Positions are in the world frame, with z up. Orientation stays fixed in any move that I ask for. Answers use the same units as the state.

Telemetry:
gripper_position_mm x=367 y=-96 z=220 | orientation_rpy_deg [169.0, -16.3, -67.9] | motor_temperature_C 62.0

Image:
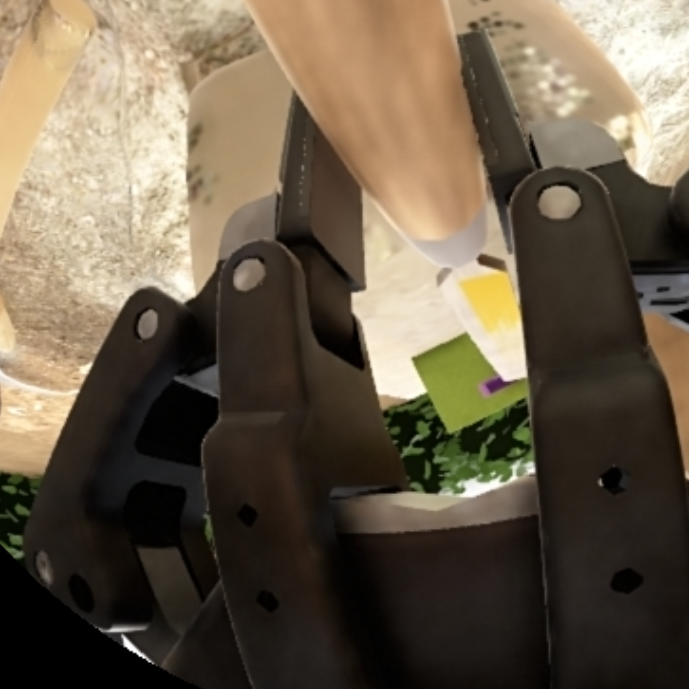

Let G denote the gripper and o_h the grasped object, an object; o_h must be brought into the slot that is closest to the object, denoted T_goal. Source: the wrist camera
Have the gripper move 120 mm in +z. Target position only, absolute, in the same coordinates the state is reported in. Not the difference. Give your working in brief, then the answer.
Now at x=367 y=-96 z=220
Move by x=0 y=0 z=120
x: 367 + 0 = 367
y: -96 + 0 = -96
z: 220 + 120 = 340
=> x=367 y=-96 z=340
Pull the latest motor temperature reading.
62.0 C
